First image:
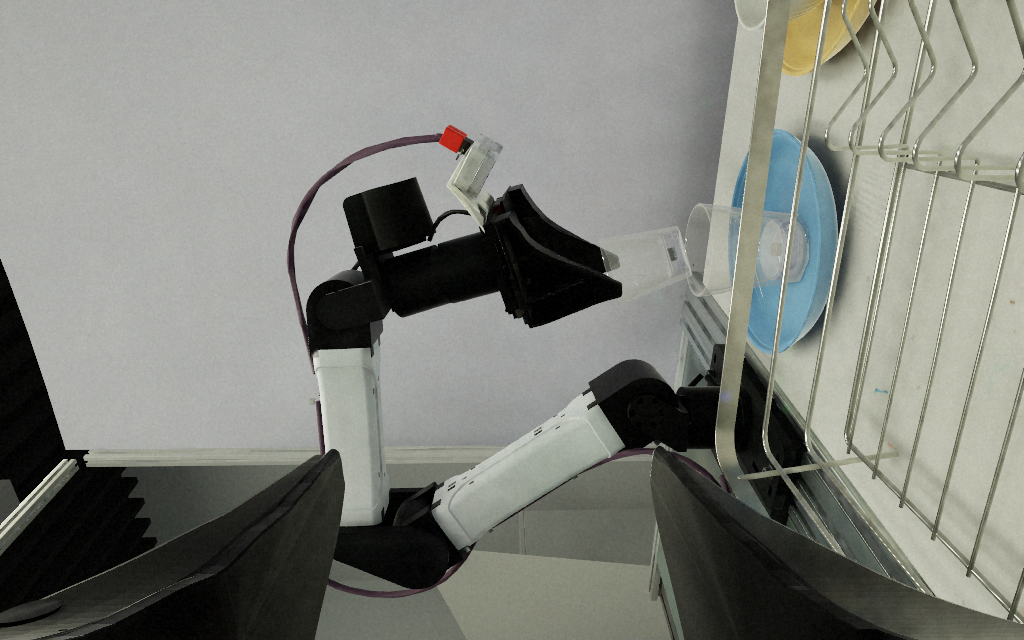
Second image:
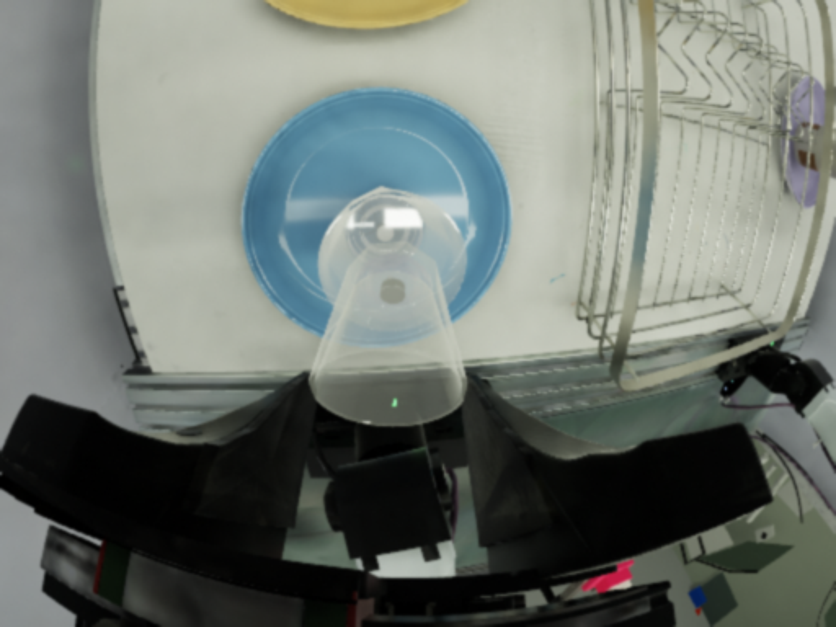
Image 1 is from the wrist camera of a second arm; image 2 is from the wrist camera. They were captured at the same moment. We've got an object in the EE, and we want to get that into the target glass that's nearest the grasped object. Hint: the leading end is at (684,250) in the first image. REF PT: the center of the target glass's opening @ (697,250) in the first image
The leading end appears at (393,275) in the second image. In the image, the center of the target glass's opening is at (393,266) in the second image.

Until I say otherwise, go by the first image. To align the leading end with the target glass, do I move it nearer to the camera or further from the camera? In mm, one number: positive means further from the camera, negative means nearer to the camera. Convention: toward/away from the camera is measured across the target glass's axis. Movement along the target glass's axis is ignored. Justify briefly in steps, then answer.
The first image: leading end at (684,250), target glass at (697,250)
The second image: leading end at (393,275), target glass at (393,266)
Let g be the gap along the axis, d the offset away from the first image's camera, and s the offset downward in the first image
s ≈ 0.2 mm
In the first image it looks 11.0 mm out along the axis: 0.96 g + 0.29 d = 11.0
In the second image it looks -1.0 mm across the axis (right is positive): -0.99 d + 0.13 s = -1.0
Solving: g = 11.1 mm, d = 1.0 mm
Answer: -1.0

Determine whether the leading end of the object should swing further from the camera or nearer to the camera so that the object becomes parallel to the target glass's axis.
Further

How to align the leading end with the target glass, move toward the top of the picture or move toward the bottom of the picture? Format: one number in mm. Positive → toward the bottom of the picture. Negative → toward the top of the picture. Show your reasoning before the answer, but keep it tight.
Leading end at (684,250), target glass at (697,250)
Gap along the axis ≈ 11.2 mm
Pushed straight in, it lands at (697,250)
Its miss has a component of 0.2 px toward the bottom of the picture
Scale that way ≈ 1.14 px/mm
Offset = 0.2 / 1.14 = 0.2 mm
Answer: -0.2
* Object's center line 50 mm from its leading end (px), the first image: (629,266)
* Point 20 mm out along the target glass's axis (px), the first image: (675,250)
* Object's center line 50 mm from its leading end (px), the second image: (389,355)
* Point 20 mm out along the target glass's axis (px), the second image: (397,281)
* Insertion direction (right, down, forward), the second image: [-0.15, -0.47, 0.87]
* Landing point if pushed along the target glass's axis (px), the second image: (391,267)

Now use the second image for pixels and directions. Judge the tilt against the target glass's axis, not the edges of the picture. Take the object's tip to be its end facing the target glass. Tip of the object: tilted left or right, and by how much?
Right by 11°

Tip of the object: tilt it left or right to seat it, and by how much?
Left by 11°

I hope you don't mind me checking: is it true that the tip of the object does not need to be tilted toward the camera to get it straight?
Yes

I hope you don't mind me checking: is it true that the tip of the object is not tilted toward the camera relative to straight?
No

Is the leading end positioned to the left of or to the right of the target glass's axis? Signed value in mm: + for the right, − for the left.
-1.0

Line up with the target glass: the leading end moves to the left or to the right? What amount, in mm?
Right, 1.0 mm
